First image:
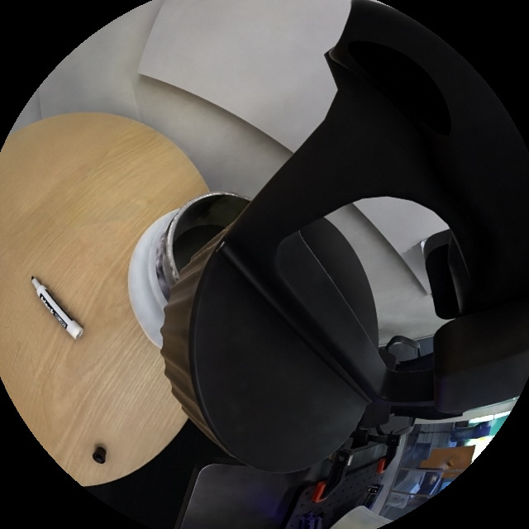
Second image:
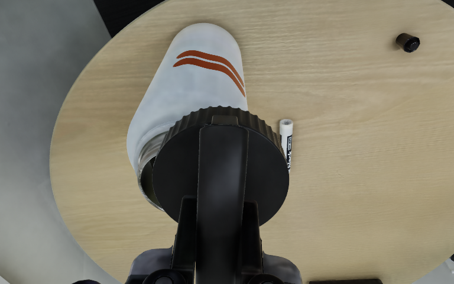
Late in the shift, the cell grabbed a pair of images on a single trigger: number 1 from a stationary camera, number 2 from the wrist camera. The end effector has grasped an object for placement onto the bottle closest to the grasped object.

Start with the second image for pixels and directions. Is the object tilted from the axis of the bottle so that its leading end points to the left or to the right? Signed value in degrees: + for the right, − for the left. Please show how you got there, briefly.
Leading end at (221, 164)
50 mm back along its center line: (218, 226)
If it were straight, that would be at (220, 238)
The difference has a component of 3.6 px to the left
At about 2.43 px/mm, that's 3.6 / 2.43 = 1.5 mm
Its rear end leans asin(1.5 / 50) = 2° that way, so its leading end points to the right
So: 2
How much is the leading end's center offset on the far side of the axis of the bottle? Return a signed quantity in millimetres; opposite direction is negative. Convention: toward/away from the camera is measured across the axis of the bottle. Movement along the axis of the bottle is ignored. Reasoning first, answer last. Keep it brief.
The second image: leading end at (221, 164), bottle at (183, 185)
The first image: leading end at (276, 337), bottle at (243, 249)
Let g be the gap along the axis, d the offset away from the second image's camera, and s the offset to the right in the second image
s ≈ 20.7 mm
In the second image it looks -14.5 mm out along the axis: 0.68 g + 0.73 d - 0.06 s = -14.5
In the first image it looks 26.3 mm across the axis (down is positive): -1.0 d - 0.03 s = 26.3
Solving: g = 9.4 mm, d = -26.9 mm
So: -26.9
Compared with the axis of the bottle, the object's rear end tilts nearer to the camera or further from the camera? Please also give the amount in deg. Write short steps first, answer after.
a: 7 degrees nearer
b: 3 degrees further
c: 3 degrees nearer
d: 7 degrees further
If it were straight, the object would be seen about 38° from end-on
It's seen about 31° from end-on
Its rear end leans 38 - 31 = 7° nearer to the camera, so its leading end points further from the camera
So: a
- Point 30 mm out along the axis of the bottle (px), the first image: (293, 203)
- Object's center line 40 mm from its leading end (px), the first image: (416, 324)
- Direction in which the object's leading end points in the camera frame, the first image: [-0.63, 0.27, 0.73]
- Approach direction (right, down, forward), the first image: [-0.53, 0.36, 0.77]
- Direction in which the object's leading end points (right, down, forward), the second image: [0.01, -0.44, 0.90]
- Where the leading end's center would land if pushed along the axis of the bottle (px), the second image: (221, 153)
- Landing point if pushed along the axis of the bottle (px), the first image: (260, 339)
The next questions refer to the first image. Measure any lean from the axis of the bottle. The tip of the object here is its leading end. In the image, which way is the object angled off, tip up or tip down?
Tip up
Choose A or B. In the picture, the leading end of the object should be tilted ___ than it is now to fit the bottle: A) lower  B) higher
A
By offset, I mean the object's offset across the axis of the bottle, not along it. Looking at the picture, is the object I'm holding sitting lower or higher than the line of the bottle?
lower
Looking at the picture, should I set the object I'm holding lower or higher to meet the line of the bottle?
higher
